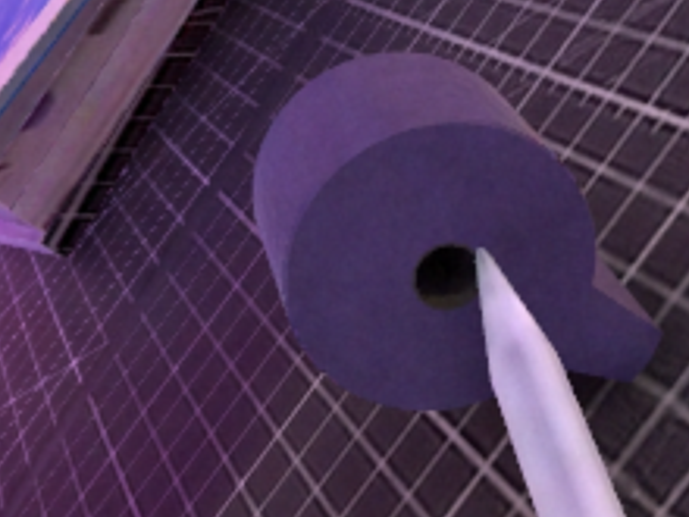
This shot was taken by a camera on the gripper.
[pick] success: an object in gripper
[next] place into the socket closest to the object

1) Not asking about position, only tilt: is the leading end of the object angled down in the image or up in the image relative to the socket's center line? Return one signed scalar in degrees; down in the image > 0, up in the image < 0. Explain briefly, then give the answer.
Leading end at x=480, y=251
30 mm back along its center line: x=560, y=459
If it were straight, that would be at x=587, y=412
The difference has a component of 43.2 px down in the image
At about 10.15 px/mm, that's 43.2 / 10.15 = 4.3 mm
Its tail end leans asin(4.3 / 30) = 8° that way, so its leading end points up in the image
Answer: -8
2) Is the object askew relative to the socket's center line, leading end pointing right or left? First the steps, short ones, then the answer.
Leading end at x=480, y=251
30 mm back along its center line: x=560, y=459
If it were straight, that would be at x=587, y=412
The difference has a component of 27.4 px left
At about 12.11 px/mm, that's 27.4 / 12.11 = 2.3 mm
Its tail end leans asin(2.3 / 30) = 4° that way, so its leading end points right
Answer: Right
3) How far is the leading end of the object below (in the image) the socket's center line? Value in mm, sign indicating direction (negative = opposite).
-2.6
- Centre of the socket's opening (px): x=448, y=277
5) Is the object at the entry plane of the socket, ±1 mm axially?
Yes
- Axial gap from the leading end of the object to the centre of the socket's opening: 0.8 mm
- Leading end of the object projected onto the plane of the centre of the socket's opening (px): x=477, y=247
